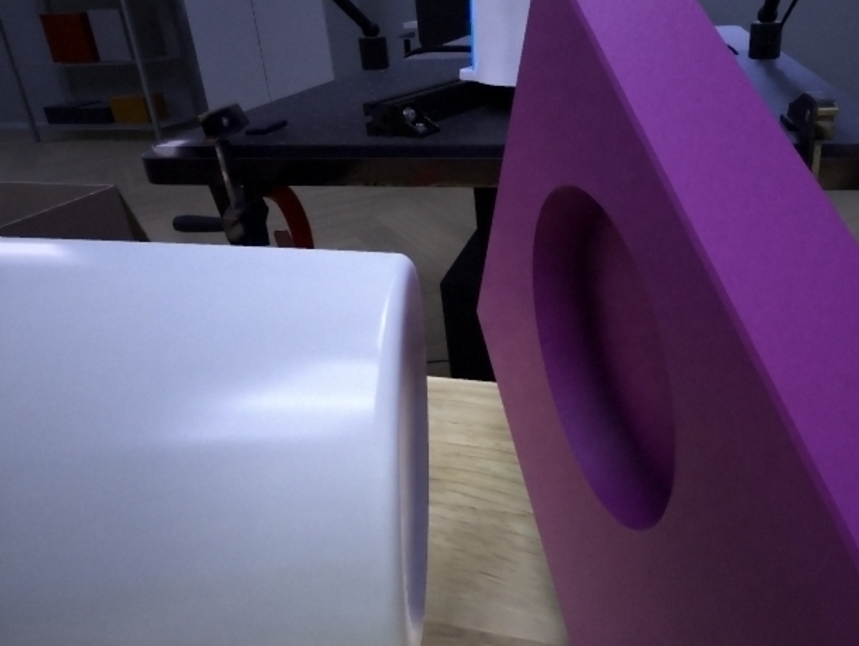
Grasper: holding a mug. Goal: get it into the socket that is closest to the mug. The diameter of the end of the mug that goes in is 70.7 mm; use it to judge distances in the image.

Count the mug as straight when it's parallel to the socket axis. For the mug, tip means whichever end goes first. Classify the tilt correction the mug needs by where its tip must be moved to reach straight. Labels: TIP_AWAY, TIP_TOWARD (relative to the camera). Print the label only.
TIP_AWAY
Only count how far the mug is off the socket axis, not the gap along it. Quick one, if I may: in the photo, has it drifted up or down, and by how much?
Down, 10.0 mm
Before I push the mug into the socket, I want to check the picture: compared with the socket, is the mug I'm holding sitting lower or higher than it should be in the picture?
lower
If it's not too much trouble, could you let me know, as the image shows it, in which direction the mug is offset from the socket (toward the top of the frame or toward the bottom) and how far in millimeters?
Toward the bottom of the frame, 10.0 mm
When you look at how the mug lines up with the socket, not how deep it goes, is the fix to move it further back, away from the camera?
Yes
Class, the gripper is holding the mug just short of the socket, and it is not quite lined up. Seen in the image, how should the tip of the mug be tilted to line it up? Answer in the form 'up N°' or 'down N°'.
up 10°
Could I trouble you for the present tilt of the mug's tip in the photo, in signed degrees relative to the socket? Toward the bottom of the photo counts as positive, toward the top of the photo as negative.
+10°
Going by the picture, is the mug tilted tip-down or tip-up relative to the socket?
tip-down
